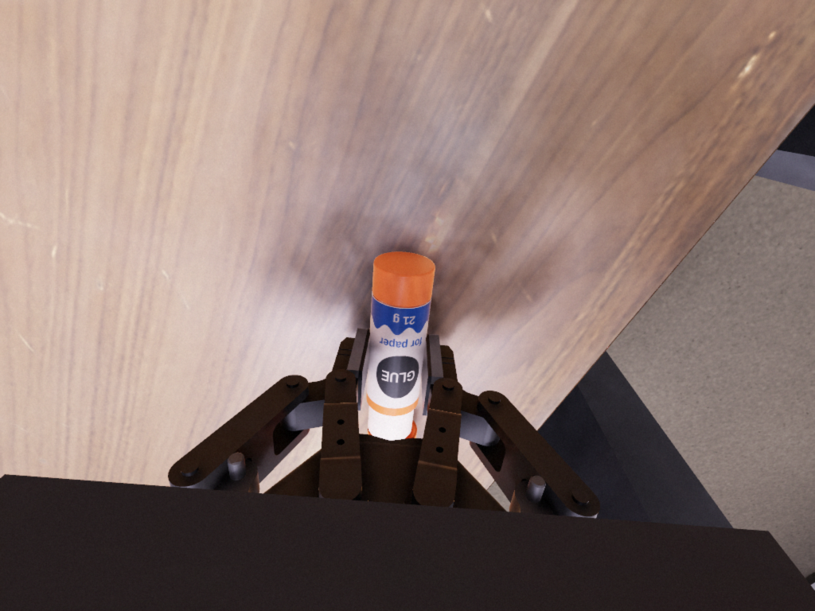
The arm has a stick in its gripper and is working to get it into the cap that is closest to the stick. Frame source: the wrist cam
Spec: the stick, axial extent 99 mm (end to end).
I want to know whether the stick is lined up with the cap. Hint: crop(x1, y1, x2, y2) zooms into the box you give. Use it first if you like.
crop(260, 270, 470, 480)
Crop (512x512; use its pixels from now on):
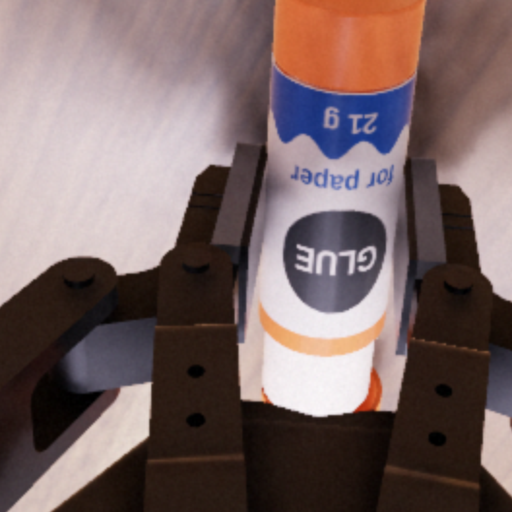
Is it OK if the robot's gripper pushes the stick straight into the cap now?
No. Move the stick 2 mm to the right. Then push it straight in.
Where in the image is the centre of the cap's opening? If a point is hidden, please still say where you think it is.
[322, 385]
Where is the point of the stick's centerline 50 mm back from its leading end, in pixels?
[332, 201]
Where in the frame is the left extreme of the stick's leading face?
[262, 376]
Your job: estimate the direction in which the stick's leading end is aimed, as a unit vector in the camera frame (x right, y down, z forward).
[-0.09, 0.88, 0.47]
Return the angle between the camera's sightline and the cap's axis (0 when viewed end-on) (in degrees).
47°
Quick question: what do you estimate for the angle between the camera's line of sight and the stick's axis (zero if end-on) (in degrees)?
46°
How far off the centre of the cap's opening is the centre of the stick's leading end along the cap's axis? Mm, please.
2 mm
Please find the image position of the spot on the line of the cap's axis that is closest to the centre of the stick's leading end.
[322, 380]
